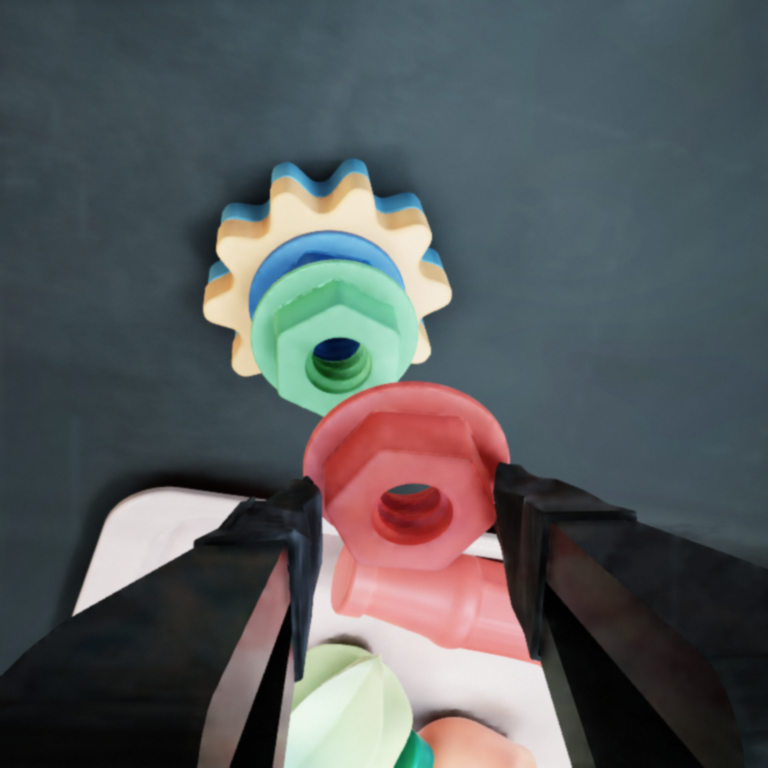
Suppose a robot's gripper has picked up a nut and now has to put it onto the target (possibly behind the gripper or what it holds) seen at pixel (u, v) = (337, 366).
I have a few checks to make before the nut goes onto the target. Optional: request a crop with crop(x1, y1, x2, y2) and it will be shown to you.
crop(220, 240, 630, 650)
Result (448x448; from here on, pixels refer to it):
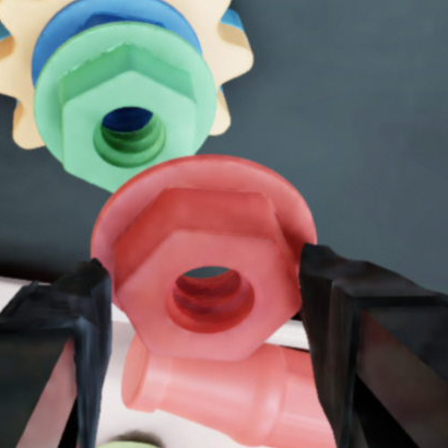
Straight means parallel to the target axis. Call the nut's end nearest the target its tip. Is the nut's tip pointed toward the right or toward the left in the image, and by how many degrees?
Toward the right, 3°
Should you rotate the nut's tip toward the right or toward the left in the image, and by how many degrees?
Toward the left, 3°
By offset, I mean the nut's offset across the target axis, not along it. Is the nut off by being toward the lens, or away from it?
Away from the lens, 1.6 mm.
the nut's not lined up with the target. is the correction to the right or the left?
to the left
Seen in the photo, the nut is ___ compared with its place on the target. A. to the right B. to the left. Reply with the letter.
A
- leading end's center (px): (203, 245)
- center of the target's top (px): (128, 138)
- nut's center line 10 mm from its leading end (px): (208, 288)
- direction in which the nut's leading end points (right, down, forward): [-0.05, -0.56, 0.83]
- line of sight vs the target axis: 33°
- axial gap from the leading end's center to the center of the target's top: 30.9 mm
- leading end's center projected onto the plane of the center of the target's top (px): (182, 137)
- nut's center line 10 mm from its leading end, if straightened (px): (211, 287)
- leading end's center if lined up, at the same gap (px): (141, 246)
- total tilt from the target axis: 3°
